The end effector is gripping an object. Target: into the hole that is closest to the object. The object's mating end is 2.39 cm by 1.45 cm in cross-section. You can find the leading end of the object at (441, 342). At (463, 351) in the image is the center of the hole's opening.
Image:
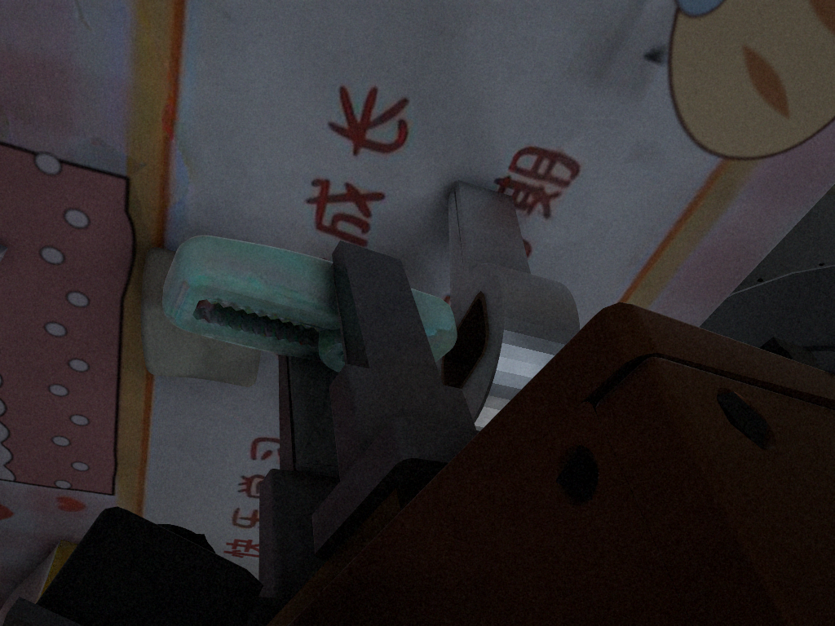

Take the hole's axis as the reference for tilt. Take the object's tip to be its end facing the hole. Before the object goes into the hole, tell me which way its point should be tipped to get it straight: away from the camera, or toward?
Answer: Toward
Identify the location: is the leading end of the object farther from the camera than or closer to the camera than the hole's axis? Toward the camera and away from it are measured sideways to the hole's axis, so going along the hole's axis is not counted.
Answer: closer
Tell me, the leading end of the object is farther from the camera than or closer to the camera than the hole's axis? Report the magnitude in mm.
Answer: 8 mm closer
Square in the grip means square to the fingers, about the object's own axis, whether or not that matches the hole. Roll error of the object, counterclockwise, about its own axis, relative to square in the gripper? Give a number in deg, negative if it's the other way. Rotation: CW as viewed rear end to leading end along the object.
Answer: -11.3
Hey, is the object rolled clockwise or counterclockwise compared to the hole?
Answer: clockwise
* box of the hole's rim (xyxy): [443, 299, 485, 401]
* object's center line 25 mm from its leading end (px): (356, 321)
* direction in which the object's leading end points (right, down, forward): [0.86, 0.22, 0.46]
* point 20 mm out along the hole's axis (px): (394, 335)
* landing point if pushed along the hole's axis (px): (472, 349)
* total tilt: 13.1 degrees
